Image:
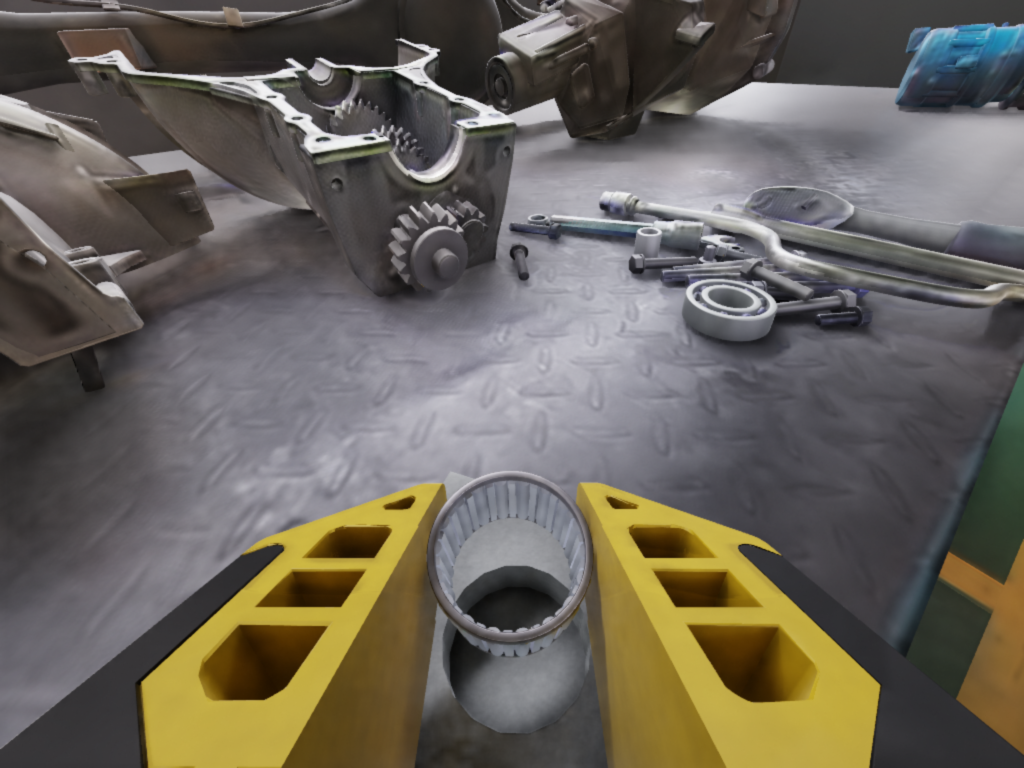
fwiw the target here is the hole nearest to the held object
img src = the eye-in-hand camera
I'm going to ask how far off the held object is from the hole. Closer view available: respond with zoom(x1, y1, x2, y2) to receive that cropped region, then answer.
zoom(290, 348, 710, 768)
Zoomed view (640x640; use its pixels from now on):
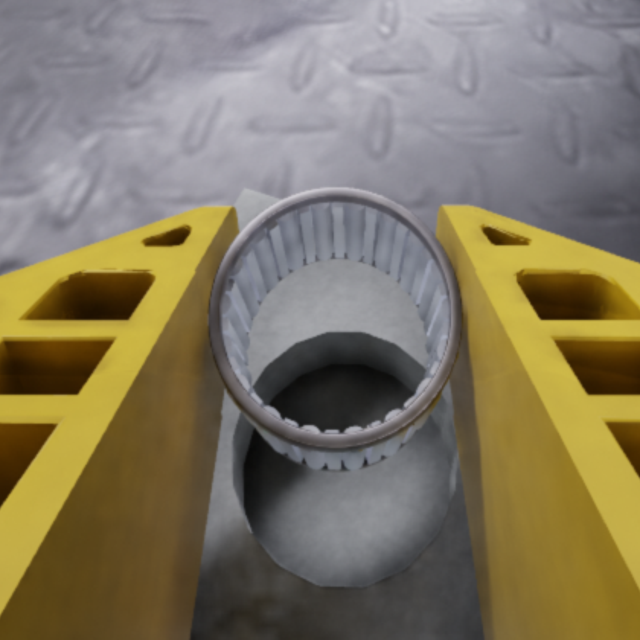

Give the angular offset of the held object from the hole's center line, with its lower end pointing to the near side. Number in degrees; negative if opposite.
-10

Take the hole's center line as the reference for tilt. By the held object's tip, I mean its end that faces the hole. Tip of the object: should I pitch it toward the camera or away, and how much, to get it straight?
Toward, 10°

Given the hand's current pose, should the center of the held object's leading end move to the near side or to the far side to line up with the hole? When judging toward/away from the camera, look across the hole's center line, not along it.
Near side

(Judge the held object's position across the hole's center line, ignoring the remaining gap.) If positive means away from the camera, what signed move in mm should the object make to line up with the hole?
-7.5 mm

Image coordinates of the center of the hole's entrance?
(344, 441)

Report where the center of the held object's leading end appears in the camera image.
(337, 349)

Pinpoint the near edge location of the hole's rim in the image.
(354, 588)

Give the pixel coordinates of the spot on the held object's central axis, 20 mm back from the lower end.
(335, 306)

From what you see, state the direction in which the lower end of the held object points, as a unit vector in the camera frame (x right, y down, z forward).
[0.02, 0.64, 0.77]

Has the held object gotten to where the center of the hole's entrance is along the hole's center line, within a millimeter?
No

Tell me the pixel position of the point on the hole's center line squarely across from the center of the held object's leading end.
(341, 401)

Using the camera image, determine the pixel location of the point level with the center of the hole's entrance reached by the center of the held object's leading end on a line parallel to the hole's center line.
(340, 392)

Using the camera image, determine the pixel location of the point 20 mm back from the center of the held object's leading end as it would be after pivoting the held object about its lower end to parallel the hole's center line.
(332, 281)

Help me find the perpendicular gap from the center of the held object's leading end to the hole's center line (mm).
7.5 mm
